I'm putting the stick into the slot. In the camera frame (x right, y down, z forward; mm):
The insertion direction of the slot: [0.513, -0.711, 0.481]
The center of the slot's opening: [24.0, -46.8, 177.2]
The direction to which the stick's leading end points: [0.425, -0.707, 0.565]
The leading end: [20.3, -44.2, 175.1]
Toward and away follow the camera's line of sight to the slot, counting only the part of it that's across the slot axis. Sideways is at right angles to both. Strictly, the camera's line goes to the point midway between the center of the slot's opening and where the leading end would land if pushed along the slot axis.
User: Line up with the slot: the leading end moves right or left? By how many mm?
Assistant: right, 1.6 mm
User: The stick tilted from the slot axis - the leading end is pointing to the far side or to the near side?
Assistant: far side
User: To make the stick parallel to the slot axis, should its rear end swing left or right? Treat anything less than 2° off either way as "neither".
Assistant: left
